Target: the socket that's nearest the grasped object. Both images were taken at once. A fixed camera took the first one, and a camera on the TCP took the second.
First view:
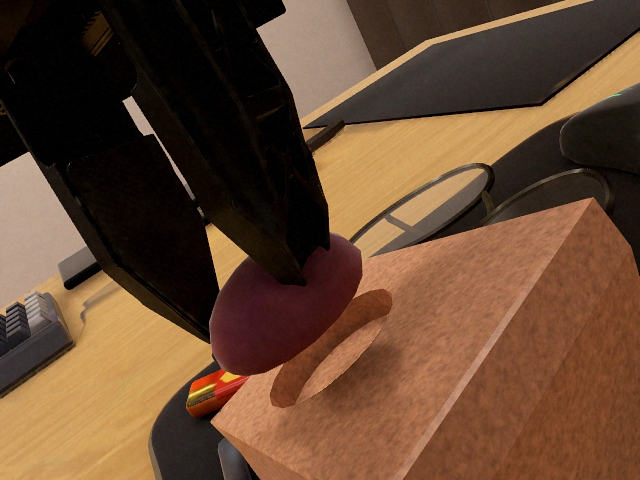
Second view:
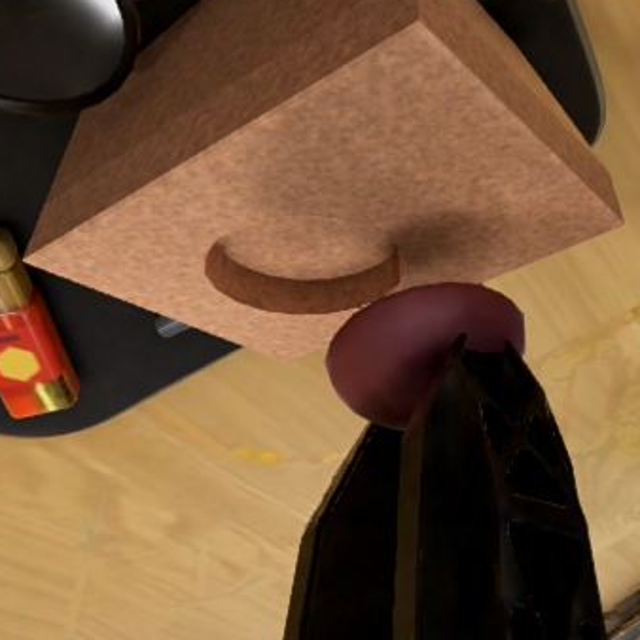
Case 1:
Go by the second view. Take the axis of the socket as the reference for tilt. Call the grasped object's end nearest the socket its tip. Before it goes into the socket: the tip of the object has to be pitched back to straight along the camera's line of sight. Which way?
Toward the lens

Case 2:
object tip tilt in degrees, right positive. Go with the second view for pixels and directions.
-7

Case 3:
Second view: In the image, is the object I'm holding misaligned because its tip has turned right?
No

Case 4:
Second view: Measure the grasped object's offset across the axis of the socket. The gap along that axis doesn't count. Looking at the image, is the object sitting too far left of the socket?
No

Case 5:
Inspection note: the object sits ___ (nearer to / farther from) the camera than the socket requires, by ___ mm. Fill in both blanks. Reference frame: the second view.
Nearer to, 9.6 mm
